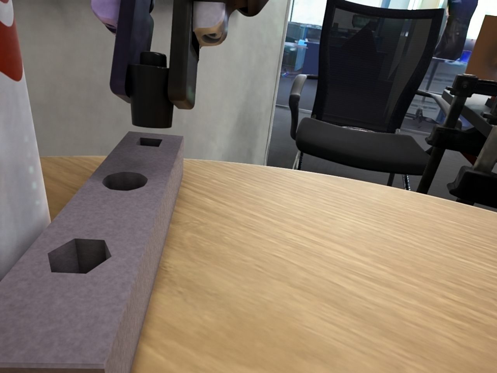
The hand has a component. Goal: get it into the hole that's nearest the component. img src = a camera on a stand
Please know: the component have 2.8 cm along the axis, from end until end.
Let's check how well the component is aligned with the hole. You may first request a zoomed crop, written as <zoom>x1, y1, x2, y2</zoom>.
<zoom>50, 0, 250, 200</zoom>
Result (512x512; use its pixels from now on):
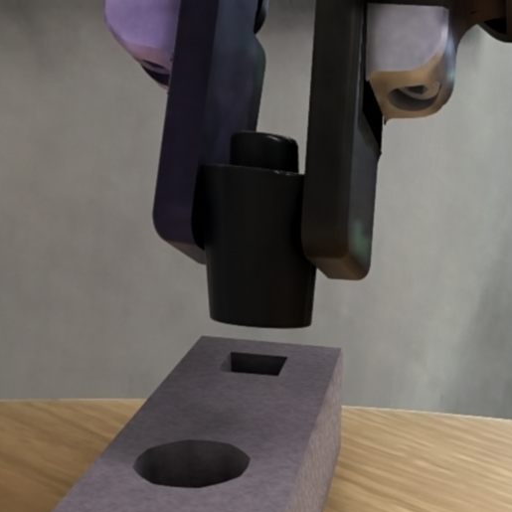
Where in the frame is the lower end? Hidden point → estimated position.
(261, 322)
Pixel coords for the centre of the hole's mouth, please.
(192, 462)
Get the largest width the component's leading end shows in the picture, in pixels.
103 px
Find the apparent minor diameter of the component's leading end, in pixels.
11 px
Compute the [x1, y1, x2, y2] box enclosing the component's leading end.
[209, 316, 311, 329]
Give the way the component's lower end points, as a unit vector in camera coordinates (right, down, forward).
[-0.10, 0.96, 0.27]
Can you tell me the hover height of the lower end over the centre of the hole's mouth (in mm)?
25 mm
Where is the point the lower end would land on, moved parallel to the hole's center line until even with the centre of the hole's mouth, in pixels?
(263, 461)
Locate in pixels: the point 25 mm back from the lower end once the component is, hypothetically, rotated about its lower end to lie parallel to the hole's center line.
(258, 156)
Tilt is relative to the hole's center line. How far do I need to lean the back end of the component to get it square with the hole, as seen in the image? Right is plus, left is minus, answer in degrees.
-2.3°
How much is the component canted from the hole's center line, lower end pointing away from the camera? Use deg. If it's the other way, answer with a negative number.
-10.6
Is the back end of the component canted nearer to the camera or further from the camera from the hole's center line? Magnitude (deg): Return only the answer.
further, 10.6°
